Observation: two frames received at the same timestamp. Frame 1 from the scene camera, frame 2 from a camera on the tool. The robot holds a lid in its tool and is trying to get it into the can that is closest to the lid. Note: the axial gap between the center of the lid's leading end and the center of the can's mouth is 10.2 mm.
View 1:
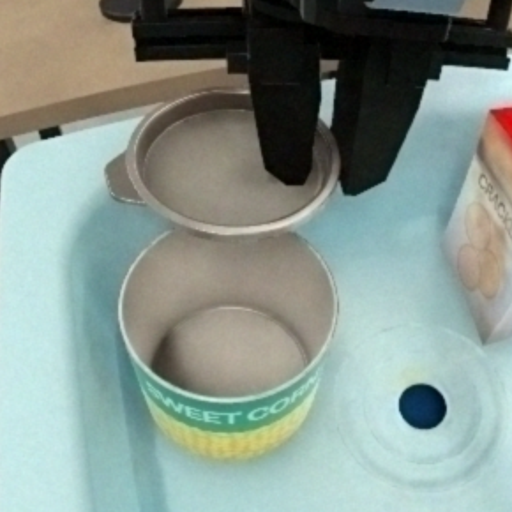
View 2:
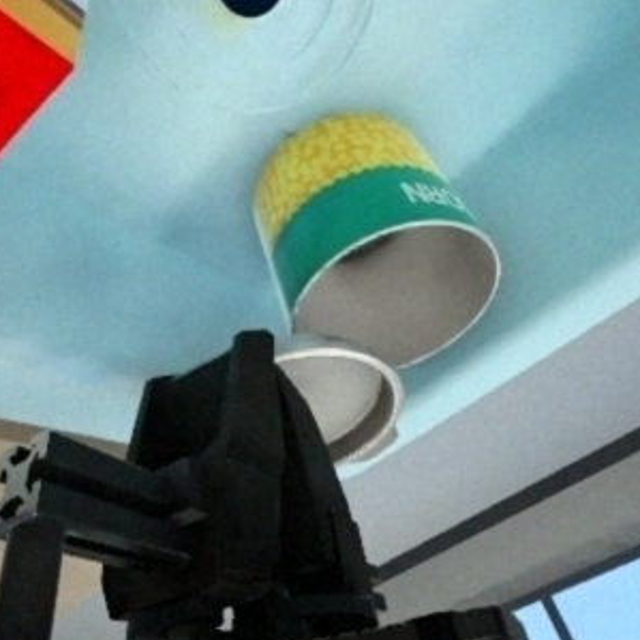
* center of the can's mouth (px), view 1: (227, 298)
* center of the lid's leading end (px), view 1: (233, 171)
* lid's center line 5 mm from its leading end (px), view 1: (233, 158)
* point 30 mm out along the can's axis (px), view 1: (224, 226)
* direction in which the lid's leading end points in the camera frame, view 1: [0.10, 0.62, 0.77]
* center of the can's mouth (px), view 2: (396, 309)
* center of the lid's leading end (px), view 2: (286, 401)
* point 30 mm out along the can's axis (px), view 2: (442, 401)
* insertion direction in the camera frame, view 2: [-0.24, -0.72, 0.65]
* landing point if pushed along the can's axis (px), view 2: (278, 371)
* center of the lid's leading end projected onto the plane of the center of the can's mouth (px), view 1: (234, 194)
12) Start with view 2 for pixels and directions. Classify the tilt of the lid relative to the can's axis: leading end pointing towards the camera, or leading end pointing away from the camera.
away
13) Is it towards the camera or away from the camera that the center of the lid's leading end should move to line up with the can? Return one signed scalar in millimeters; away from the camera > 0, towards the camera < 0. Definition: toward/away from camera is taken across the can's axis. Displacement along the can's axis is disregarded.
-7.9
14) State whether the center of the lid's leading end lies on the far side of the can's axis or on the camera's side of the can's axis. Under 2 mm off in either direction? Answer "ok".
far side
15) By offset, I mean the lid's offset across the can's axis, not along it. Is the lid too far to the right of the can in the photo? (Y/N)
N
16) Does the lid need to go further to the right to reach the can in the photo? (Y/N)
Y
